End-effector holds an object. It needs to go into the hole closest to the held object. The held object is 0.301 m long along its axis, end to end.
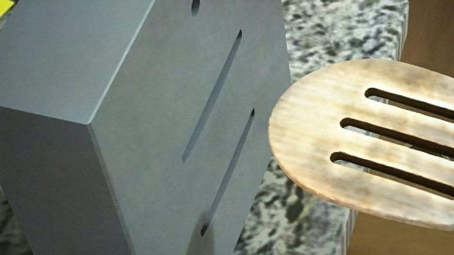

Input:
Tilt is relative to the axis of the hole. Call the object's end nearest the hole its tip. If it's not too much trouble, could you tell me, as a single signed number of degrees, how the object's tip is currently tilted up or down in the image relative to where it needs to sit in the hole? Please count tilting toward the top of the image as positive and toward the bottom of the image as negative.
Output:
+4°
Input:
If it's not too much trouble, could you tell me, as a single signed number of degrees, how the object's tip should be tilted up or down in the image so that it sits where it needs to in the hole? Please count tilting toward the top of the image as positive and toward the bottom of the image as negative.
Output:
-4°
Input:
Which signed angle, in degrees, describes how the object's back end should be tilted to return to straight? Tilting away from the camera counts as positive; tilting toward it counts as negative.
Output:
+7°
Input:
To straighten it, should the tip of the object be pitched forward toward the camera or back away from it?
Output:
The tip should be pitched forward toward the camera.
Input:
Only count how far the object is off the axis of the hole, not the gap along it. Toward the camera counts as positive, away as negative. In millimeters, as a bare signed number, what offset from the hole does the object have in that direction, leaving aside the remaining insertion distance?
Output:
5
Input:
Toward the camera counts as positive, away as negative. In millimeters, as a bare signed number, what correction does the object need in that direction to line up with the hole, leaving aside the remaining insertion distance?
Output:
-5
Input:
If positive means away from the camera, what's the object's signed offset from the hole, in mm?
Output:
-5 mm
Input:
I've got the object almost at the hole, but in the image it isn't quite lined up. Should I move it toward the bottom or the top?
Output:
bottom
